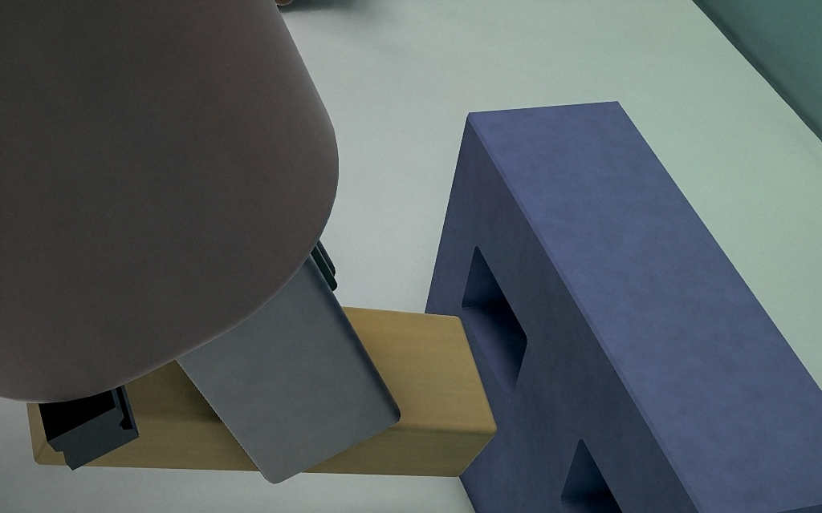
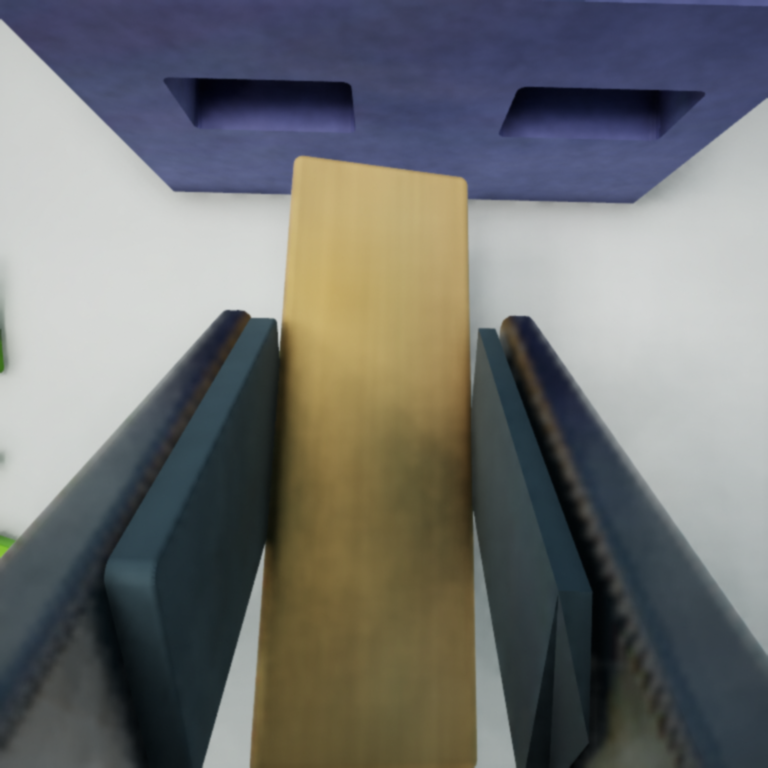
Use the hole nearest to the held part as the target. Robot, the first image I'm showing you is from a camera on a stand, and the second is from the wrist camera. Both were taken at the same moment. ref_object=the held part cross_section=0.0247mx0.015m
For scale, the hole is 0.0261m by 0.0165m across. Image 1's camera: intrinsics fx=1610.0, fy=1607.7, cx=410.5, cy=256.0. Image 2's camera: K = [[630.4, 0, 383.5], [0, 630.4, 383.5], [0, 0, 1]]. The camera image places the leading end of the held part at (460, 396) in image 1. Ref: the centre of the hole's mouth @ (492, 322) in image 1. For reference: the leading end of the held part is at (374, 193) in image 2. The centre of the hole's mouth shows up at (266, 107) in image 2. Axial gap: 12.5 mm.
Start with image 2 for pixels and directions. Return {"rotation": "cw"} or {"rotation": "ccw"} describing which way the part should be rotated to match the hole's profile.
{"rotation": "ccw"}
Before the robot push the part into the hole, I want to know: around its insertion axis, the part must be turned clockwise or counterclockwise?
Counterclockwise
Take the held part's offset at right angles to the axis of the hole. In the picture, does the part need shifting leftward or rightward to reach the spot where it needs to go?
It needs shifting leftward.
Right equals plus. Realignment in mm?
-16.5 mm
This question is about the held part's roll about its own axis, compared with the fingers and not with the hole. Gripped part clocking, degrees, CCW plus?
-11°
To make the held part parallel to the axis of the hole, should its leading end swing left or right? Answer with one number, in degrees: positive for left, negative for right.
1
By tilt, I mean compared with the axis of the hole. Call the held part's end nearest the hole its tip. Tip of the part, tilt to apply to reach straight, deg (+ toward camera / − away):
15°
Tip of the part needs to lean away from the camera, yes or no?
No
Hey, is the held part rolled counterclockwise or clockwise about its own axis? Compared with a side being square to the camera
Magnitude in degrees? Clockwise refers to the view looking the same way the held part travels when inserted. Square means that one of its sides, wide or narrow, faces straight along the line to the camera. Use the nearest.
Clockwise, 9 degrees
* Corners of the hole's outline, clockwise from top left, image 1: (475, 243), (528, 339), (510, 404), (460, 307)
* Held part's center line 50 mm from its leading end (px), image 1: (192, 380)
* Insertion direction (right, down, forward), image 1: [0.93, -0.10, 0.34]
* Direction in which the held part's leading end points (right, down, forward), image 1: [0.86, 0.09, 0.50]
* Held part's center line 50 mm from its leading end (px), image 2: (364, 535)
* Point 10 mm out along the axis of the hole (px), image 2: (264, 173)
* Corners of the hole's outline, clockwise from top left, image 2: (160, 77), (350, 82), (356, 133), (196, 128)
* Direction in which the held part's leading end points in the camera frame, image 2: [0.02, -0.96, 0.28]
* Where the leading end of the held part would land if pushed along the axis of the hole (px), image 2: (377, 110)
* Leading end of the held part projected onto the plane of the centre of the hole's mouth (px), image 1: (526, 387)
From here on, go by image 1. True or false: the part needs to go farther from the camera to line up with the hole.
True
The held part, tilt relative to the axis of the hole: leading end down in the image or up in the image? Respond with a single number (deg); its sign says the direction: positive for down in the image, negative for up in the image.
10
